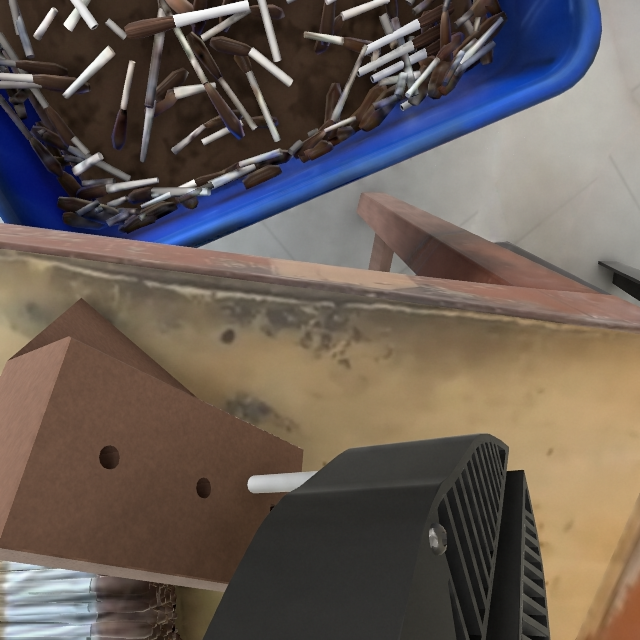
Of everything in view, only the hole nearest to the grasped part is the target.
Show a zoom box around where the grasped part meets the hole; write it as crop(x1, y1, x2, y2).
crop(150, 390, 350, 590)
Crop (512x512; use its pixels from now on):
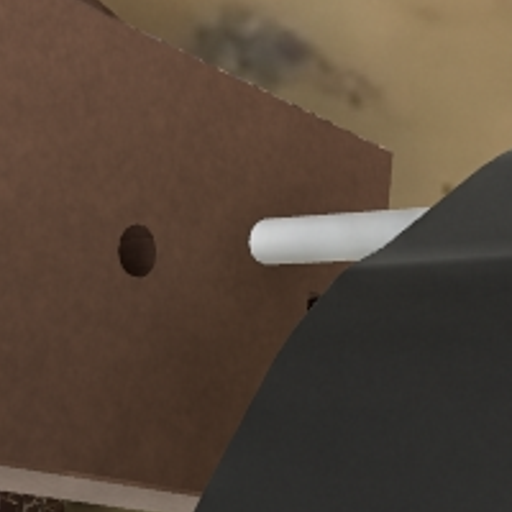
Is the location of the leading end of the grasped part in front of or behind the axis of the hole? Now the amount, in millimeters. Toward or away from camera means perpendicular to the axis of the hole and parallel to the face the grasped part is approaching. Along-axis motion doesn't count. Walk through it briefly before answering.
Leading end at [263, 241], hole at [137, 251]
Gap along the axis ≈ 22.3 mm
Pushed straight in, it lands at [119, 257]
Its miss has a component of 18.2 px toward the viewer
Scale that way ≈ 6.4 px/mm
Offset = 18.2 / 6.4 = 2.8 mm
Answer: In front, 2.8 mm
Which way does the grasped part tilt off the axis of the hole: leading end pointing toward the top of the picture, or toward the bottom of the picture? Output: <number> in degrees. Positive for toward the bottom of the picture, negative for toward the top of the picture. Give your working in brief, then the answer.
Leading end at [263, 241]
10 mm back along its center line: [333, 237]
If it were straight, that would be at [335, 233]
The difference has a component of 3.4 px toward the bottom of the picture
At about 10.03 px/mm, that's 3.4 / 10.03 = 0.3 mm
Its back end leans asin(0.3 / 10) = 2° that way, so its leading end points toward the top of the picture
Answer: -2
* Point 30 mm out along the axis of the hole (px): [335, 228]
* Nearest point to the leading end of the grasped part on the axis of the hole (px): [280, 234]
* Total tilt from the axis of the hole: 3 degrees
